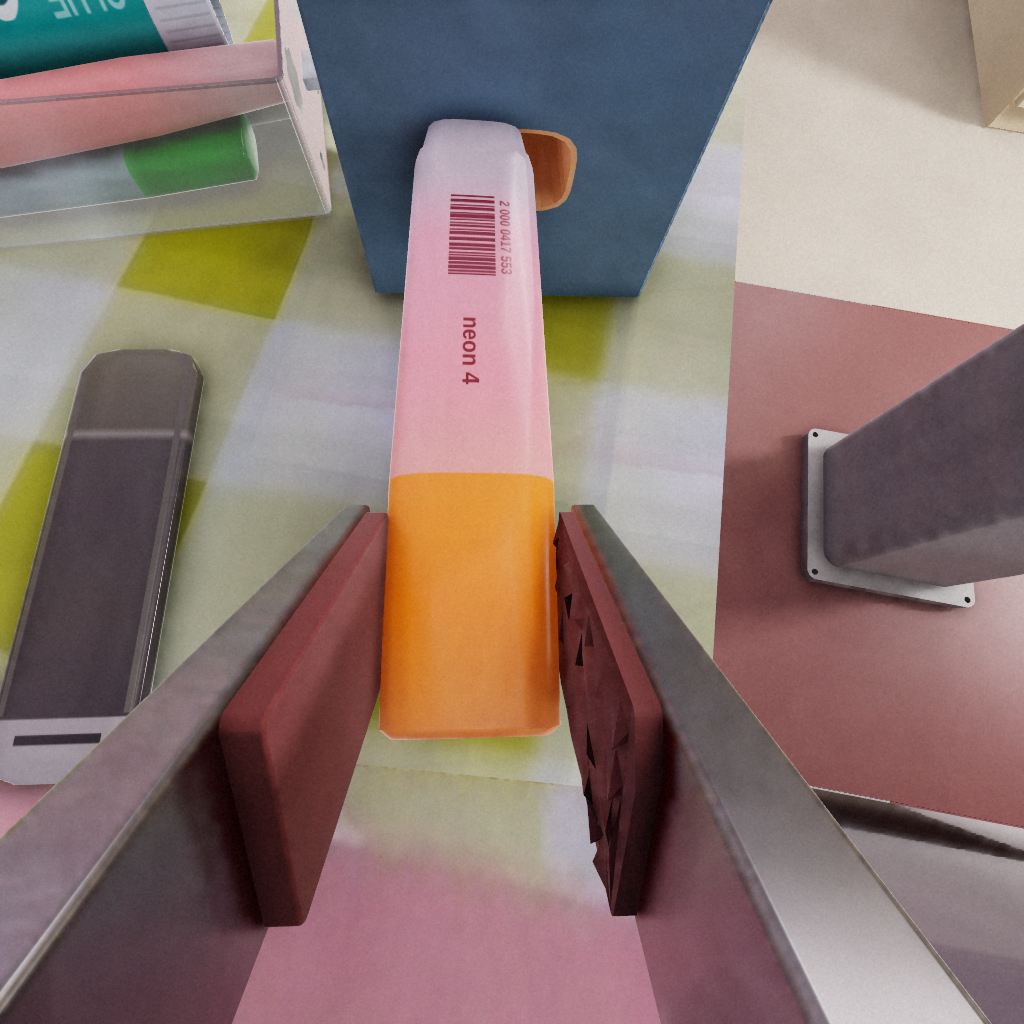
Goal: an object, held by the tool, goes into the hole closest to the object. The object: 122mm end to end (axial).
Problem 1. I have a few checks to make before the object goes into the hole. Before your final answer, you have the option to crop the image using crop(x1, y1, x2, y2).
crop(130, 0, 720, 590)
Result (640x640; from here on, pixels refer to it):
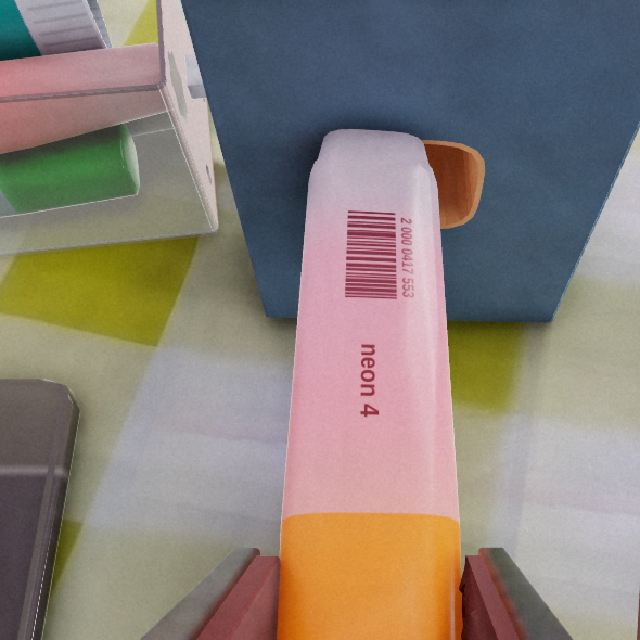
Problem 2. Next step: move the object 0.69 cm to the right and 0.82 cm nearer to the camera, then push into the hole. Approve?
No. That move goes the wrong way. Swing the object's back end 5° further from the camera, pivoting on its leading end. Shift the object 0.69 cm to the right and 0.82 cm further from the camera. Then slide it straight in.
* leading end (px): (374, 156)
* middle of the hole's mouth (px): (407, 187)
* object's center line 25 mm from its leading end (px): (373, 242)
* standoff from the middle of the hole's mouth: 0.15 cm
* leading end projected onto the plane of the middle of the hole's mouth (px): (373, 151)
